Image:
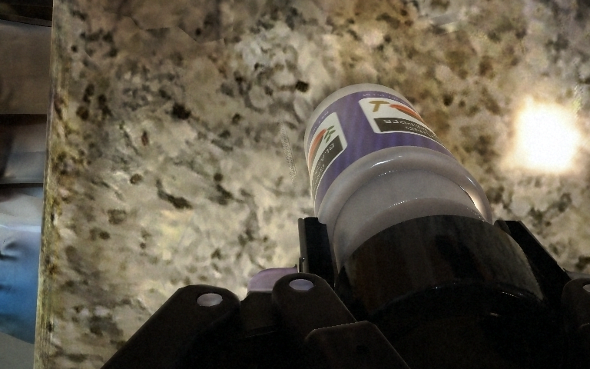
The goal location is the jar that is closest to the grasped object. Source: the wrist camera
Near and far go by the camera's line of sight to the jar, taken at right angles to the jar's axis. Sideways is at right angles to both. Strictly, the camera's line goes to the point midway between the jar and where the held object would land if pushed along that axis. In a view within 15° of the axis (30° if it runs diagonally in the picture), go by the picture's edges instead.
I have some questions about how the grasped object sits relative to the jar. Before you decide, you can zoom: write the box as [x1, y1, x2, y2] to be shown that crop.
[250, 29, 590, 369]
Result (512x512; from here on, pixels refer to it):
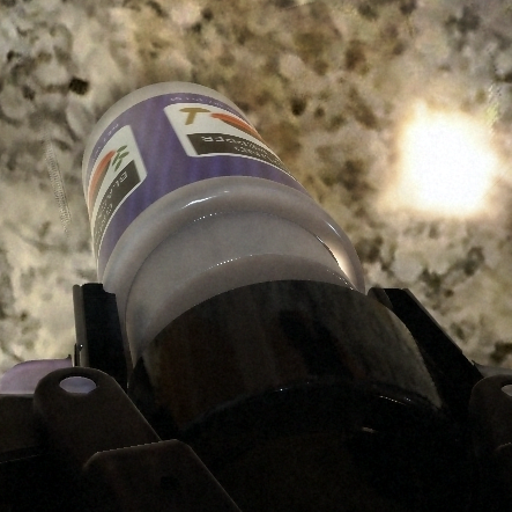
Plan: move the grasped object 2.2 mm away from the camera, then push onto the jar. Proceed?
No. That move goes the wrong way. Swing the grasped object's back end 5 deg right and 10 deg towards the camera, pivoting on its leading end. Shift the grasped object 2.2 mm towards the camera. Then push it straight on.
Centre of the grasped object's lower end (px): (272, 398)
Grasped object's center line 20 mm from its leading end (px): (303, 502)
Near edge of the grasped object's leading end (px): (222, 291)
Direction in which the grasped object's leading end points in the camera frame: [-0.01, -0.54, 0.84]
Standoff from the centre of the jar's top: 6.2 mm
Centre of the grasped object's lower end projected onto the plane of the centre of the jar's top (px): (263, 378)
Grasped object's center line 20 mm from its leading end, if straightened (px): (308, 479)
